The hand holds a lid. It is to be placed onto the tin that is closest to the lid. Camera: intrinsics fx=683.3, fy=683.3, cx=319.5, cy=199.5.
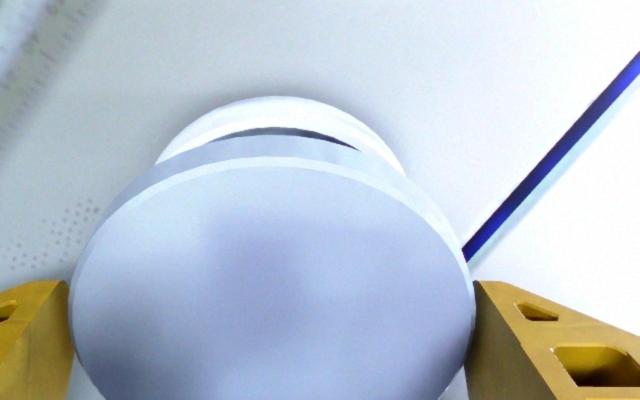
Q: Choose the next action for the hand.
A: Swing the lid's rear end 10° towards the camera, pivoting on its leading end. Shift the lid 3 mm away from the camera. Then push it straight on.
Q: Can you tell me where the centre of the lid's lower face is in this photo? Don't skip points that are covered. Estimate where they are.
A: (275, 307)
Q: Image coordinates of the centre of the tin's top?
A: (277, 268)
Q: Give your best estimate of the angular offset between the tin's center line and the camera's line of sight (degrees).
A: 27
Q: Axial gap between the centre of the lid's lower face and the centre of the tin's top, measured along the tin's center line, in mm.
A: 21 mm
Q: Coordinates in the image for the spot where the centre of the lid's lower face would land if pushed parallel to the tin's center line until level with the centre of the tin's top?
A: (277, 255)
